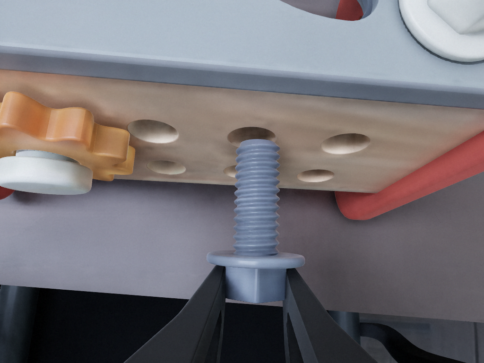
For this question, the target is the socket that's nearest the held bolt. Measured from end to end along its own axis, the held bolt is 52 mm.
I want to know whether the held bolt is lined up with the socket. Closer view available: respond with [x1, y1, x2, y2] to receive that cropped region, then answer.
[160, 70, 380, 290]
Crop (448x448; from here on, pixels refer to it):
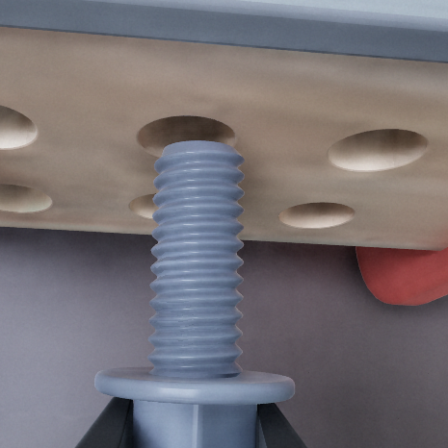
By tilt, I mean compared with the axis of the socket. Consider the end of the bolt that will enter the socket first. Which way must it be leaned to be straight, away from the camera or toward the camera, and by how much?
Away from the camera, 11°
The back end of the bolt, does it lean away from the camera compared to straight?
Yes
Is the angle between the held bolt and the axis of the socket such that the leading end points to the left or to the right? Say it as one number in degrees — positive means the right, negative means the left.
1
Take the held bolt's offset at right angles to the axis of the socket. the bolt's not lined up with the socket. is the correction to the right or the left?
to the left
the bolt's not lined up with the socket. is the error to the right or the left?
to the right
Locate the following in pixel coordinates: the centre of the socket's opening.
(186, 139)
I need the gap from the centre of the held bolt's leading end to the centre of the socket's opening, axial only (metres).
0.0022
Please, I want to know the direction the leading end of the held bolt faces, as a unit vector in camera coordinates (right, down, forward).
[0.03, -0.99, 0.15]
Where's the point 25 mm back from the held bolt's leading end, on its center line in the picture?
(198, 293)
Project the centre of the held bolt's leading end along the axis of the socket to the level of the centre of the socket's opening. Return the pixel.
(202, 139)
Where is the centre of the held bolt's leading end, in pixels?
(202, 150)
